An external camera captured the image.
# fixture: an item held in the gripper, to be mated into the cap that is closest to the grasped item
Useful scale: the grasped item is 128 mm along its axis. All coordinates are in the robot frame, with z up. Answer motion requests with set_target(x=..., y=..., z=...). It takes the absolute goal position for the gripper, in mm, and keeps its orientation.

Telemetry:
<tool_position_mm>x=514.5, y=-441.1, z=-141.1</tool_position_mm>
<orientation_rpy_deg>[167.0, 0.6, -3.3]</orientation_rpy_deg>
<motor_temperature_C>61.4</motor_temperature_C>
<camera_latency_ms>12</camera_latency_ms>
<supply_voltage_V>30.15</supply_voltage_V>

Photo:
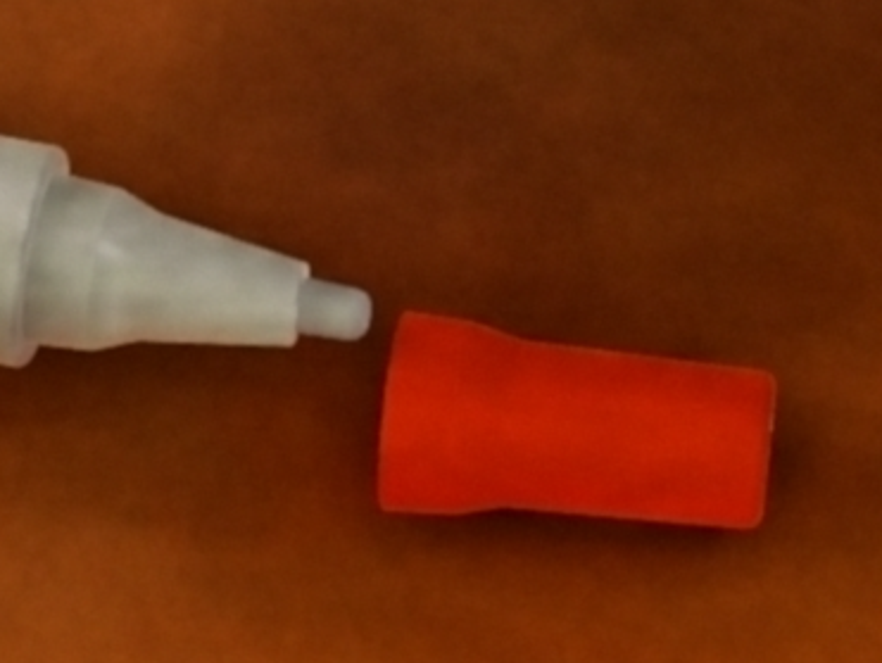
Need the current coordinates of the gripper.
x=514.5, y=-441.1, z=-141.1
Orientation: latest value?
[167.0, 0.6, -3.3]
